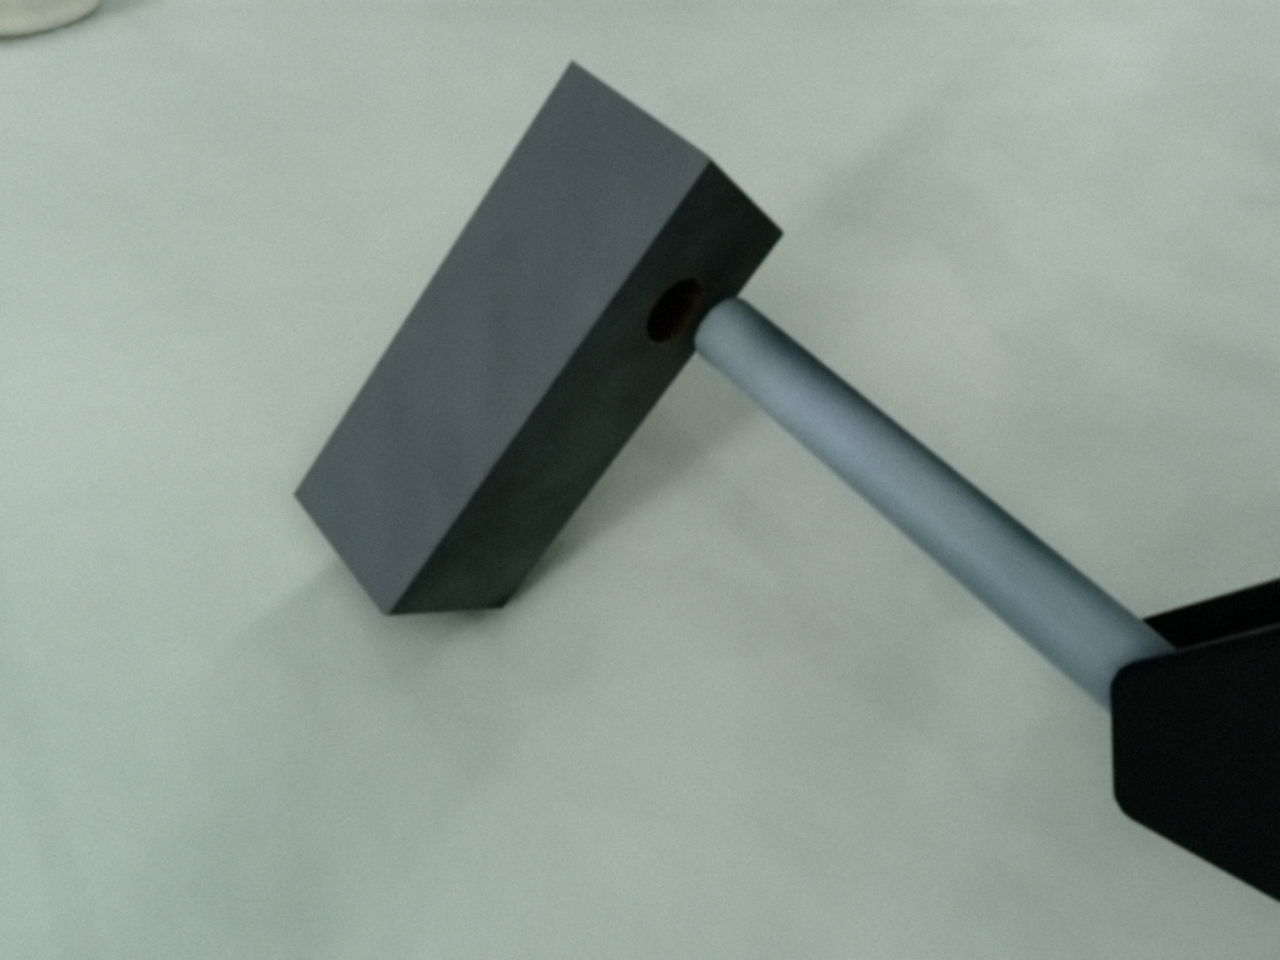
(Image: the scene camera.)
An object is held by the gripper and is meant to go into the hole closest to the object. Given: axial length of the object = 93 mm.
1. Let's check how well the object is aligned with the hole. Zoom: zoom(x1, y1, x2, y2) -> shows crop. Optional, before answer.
zoom(590, 190, 950, 550)
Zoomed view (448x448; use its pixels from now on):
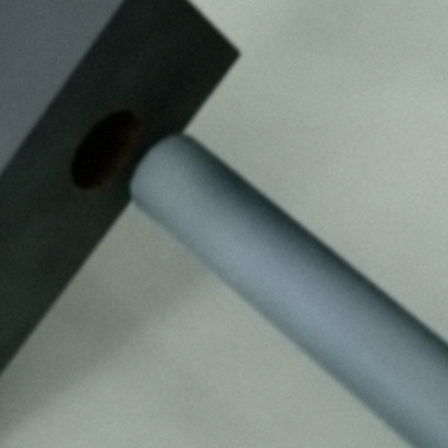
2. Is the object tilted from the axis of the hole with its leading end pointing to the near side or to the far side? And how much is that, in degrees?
1° to the far side
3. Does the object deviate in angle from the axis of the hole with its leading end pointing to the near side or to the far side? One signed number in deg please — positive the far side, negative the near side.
+1
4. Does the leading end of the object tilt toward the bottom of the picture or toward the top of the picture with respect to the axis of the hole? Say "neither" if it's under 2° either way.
neither
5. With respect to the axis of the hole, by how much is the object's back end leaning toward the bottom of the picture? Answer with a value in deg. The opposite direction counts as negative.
+1
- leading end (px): (158,165)
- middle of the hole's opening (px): (106,151)
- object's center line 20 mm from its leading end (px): (289,276)
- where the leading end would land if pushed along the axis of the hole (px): (120,135)
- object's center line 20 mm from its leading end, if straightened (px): (291,274)
